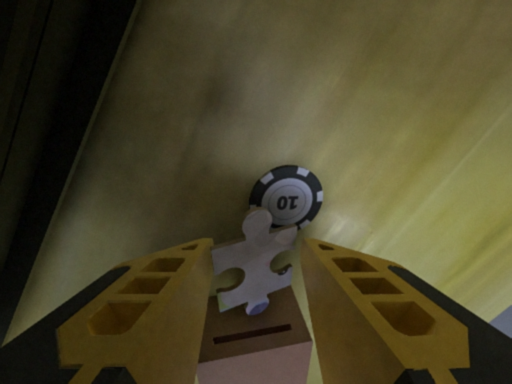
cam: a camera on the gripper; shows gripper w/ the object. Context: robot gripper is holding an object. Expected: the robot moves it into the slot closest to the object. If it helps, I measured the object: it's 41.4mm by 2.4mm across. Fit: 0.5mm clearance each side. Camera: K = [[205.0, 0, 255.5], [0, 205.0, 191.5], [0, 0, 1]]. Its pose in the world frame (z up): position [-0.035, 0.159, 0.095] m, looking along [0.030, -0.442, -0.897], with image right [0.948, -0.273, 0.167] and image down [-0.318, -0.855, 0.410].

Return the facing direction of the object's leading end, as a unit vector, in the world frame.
[-0.26, -0.96, -0.06]
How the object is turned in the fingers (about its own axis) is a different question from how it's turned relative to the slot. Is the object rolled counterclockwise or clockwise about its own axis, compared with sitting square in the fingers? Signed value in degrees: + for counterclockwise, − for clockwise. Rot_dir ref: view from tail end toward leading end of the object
22
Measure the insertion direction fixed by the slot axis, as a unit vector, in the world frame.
[-0.26, -0.97, 0.00]
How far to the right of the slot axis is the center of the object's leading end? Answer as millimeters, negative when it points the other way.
2.5
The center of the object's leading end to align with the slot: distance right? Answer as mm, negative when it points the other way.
-2.5
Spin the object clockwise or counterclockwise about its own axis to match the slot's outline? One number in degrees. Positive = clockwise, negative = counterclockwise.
13
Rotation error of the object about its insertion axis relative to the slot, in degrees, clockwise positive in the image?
-13
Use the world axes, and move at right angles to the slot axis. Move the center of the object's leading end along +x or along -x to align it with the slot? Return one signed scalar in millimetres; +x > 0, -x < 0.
-3.7
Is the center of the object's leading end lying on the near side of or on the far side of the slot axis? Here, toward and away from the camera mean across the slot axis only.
Far side
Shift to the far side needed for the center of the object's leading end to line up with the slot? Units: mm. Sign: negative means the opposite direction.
-10.6
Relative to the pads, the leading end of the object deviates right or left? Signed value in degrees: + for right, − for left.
1
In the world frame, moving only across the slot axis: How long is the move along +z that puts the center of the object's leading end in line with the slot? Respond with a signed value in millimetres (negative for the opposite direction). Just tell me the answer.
10.2
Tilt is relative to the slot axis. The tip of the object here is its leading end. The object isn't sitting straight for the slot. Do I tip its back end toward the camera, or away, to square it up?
Away
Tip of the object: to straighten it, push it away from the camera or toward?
Toward
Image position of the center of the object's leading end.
[256, 311]
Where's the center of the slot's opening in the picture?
[253, 333]
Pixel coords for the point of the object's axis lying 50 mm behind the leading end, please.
[256, 246]
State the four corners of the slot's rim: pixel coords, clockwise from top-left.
[212, 337], [290, 323], [292, 329], [212, 344]
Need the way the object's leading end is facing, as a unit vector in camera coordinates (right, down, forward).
[0.00, 0.88, 0.47]
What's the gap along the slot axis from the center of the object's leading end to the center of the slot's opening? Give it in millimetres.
2.4 mm
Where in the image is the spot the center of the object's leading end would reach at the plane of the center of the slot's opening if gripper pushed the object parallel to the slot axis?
[256, 314]
